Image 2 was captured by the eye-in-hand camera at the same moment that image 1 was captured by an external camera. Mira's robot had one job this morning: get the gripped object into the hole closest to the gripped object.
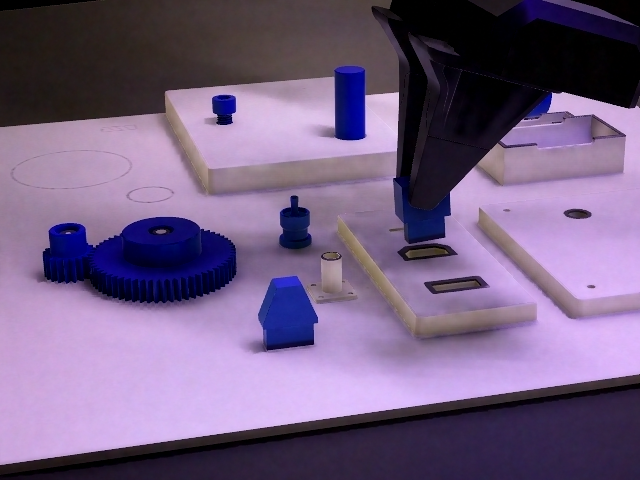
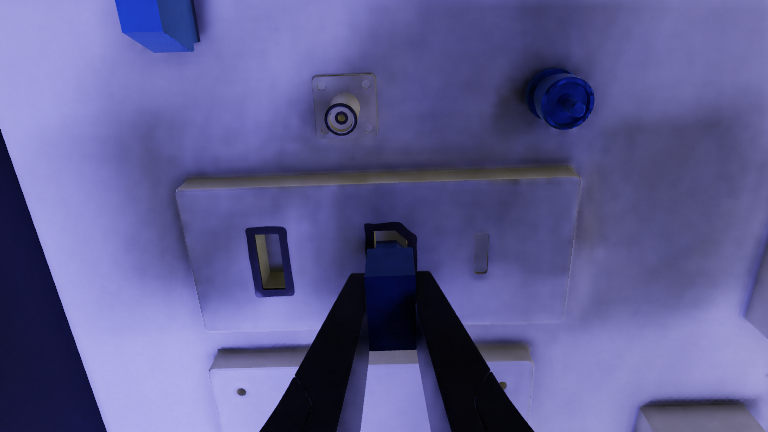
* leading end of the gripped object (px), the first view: [424, 237]
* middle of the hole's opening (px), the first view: [425, 251]
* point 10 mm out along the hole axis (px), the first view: [426, 229]
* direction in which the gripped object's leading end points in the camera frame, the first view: [0.08, 0.92, 0.38]
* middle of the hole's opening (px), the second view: [391, 257]
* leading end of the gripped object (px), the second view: [390, 266]
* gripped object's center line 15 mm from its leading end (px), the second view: [391, 291]
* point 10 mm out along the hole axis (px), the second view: [391, 274]
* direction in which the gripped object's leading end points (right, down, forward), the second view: [0.01, -0.34, 0.94]
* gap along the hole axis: 6.5 mm
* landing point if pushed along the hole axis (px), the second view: [390, 255]
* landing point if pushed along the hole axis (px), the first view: [424, 251]
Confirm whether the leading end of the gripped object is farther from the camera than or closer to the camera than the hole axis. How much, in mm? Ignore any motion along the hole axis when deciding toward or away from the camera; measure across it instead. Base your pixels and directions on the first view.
0.5 mm closer
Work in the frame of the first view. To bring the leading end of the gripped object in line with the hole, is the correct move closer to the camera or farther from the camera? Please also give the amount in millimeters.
0.5 mm farther
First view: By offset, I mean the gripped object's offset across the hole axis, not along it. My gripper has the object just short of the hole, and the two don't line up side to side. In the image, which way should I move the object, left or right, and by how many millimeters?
Right, 0.7 mm
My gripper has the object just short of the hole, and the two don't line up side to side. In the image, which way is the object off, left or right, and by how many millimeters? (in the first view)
Left, 0.7 mm
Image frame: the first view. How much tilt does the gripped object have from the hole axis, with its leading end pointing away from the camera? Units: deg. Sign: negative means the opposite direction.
1.1
